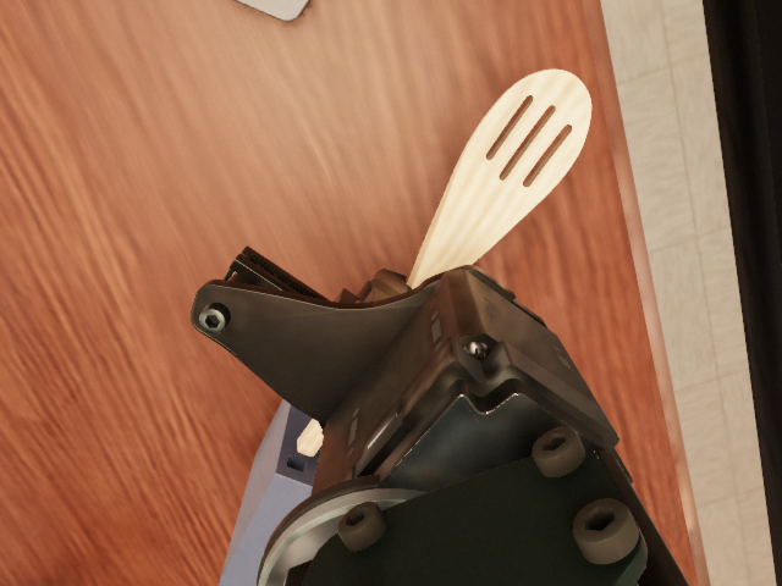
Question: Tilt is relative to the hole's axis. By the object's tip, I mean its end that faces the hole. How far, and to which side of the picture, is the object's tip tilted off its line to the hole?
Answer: 7° to the left
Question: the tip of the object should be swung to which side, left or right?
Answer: right
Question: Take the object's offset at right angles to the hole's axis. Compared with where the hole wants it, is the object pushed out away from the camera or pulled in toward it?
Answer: Pushed out
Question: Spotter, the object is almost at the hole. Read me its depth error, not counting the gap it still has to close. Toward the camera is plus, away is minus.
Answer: -4.3 mm
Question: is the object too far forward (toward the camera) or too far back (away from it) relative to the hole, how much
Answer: too far back, 4.3 mm
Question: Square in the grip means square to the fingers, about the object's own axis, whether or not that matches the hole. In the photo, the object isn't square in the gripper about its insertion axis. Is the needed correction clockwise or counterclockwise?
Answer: Clockwise
